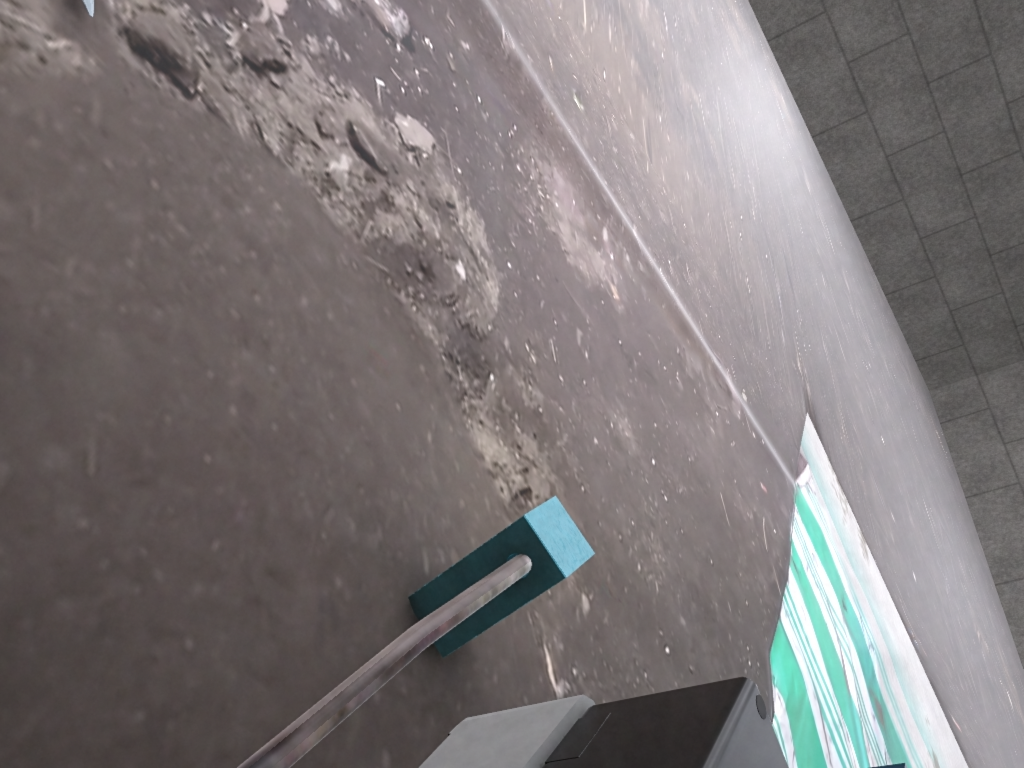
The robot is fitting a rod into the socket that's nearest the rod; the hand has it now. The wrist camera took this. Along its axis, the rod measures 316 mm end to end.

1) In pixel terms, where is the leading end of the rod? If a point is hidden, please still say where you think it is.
[524, 562]

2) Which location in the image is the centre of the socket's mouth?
[517, 565]

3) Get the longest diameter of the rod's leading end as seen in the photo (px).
18 px

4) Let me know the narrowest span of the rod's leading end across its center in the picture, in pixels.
16 px

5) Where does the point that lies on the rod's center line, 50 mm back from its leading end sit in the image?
[463, 608]

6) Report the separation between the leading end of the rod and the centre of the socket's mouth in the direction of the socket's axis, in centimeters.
0.7 cm

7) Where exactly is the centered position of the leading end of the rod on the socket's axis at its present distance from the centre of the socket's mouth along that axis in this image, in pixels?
[510, 571]

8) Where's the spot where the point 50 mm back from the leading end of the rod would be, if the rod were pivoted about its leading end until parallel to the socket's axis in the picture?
[463, 606]

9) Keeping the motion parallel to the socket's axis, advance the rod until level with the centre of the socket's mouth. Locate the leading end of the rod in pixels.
[532, 556]

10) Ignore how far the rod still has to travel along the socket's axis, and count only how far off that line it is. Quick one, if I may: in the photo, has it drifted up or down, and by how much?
Up, 4 mm

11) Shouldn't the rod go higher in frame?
No

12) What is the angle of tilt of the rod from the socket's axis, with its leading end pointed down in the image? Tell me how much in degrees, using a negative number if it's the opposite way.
-0.7

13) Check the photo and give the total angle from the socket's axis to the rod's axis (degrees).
0.7 degrees

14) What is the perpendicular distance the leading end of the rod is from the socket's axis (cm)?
0.7 cm
